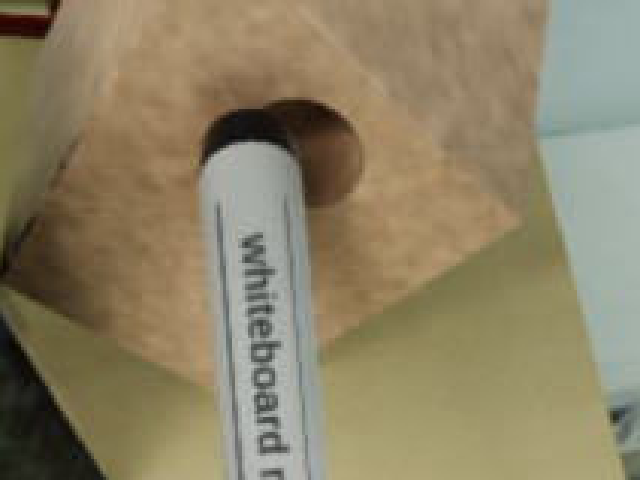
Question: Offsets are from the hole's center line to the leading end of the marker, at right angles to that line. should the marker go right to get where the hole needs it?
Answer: yes

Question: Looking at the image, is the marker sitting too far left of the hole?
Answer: Yes

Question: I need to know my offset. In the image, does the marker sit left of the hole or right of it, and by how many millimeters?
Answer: Left of it, 9 mm

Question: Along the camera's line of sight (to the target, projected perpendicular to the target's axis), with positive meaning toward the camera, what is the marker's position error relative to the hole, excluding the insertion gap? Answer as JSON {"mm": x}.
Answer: {"mm": 5}

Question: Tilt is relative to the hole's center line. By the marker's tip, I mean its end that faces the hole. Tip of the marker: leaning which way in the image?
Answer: Left
